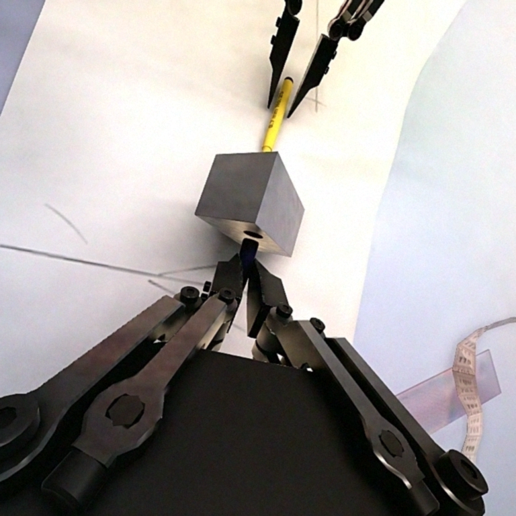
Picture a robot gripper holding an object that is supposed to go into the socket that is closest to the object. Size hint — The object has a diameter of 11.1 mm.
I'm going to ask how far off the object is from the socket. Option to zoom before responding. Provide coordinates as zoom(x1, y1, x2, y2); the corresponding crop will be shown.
zoom(200, 190, 300, 290)
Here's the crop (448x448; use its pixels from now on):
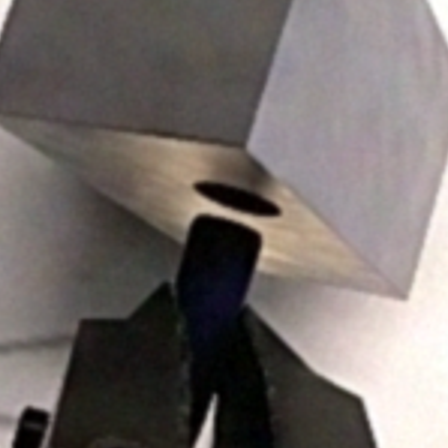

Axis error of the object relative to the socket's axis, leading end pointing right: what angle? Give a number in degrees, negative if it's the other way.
-1

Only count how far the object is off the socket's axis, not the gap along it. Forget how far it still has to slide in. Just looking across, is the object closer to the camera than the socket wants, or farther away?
farther away

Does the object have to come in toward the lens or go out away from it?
in

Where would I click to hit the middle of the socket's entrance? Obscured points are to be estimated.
[237, 199]

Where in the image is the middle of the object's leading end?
[228, 226]

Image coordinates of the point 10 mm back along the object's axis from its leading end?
[209, 290]

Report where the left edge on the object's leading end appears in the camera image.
[193, 215]

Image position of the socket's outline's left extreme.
[192, 185]

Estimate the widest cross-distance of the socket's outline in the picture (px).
93

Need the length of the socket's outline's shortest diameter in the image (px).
22

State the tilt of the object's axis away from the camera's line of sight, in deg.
78

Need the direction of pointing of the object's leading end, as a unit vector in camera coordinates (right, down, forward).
[0.28, -0.95, 0.13]

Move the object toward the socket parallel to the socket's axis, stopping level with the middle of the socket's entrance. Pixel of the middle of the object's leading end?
[233, 211]
